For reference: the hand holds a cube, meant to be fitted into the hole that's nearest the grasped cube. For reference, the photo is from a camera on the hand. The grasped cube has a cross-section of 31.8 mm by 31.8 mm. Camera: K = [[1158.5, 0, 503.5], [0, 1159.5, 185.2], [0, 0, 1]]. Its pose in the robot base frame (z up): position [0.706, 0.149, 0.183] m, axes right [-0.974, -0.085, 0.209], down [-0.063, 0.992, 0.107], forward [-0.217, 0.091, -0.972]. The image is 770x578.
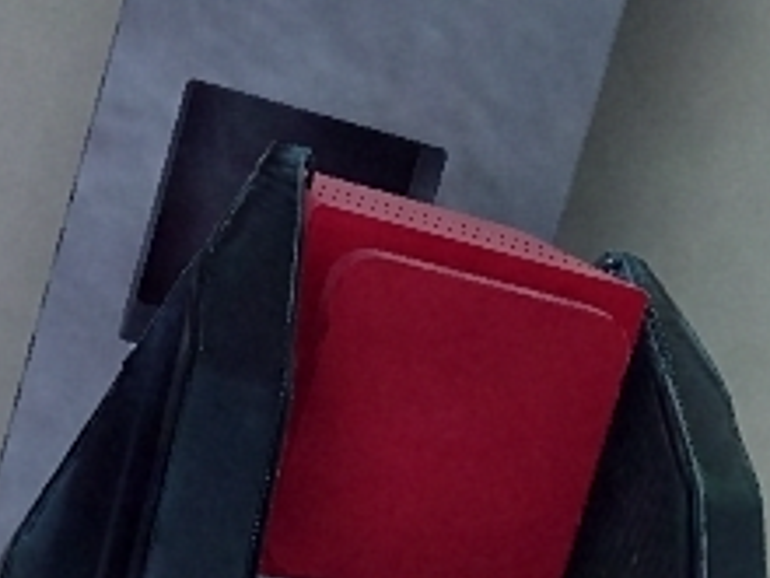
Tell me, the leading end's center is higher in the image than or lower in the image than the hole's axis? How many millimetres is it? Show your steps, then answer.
Leading end at (359, 324), hole at (286, 242)
Gap along the axis ≈ 11.9 mm
Pushed straight in, it lands at (351, 303)
Its miss has a component of 63.5 px toward the bottom of the picture
Scale that way ≈ 7.77 px/mm
Offset = 63.5 / 7.77 = 8.2 mm
Answer: Lower, 8.2 mm
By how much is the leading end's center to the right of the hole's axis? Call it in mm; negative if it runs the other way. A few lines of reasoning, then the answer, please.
Leading end at (359, 324), hole at (286, 242)
Gap along the axis ≈ 11.9 mm
Pushed straight in, it lands at (351, 303)
Its miss has a component of 63.8 px to the right
Scale that way ≈ 7.96 px/mm
Offset = 63.8 / 7.96 = 8.0 mm
Answer: +8.0
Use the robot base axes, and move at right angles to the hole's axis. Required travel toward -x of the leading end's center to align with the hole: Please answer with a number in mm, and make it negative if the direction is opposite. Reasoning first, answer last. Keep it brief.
Move to the right ≈ -8.0 mm, along [-1.00, -0.09, 0.00]
Move toward the bottom of the picture ≈ -8.2 mm, along [-0.09, 1.00, 0.00]
x: -8.0 × -1.0 + -8.2 × -0.09 = 8.7 mm
Answer: -8.7
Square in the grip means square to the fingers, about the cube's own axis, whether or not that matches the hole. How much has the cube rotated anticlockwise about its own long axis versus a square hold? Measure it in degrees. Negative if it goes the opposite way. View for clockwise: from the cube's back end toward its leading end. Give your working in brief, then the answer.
Across its leading end, its midline runs from (321, 452) to (397, 195)
Square in the fingers, that would run from (315, 451) to (402, 197)
So it's rolled about 2° anticlockwise
Answer: +2
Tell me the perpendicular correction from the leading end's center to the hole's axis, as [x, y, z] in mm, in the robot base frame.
[8.7, -7.4, 0.0]
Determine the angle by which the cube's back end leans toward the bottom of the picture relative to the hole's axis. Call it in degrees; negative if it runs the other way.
+1
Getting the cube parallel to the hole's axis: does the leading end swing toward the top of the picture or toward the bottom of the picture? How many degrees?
Down, 1 deg
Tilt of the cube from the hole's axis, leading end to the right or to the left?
Left
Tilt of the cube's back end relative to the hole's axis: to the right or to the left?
Right
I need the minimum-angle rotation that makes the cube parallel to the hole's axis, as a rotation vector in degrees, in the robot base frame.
[0, 6, 0]
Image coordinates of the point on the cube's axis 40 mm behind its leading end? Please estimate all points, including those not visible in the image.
(445, 431)
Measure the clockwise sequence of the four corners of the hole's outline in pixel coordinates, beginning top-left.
(188, 76), (449, 150), (378, 398), (116, 339)
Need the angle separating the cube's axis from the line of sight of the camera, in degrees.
17 deg
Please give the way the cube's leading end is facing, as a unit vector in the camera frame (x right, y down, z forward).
[-0.30, -0.12, 0.95]
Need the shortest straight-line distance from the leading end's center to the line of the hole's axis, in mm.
11.4 mm
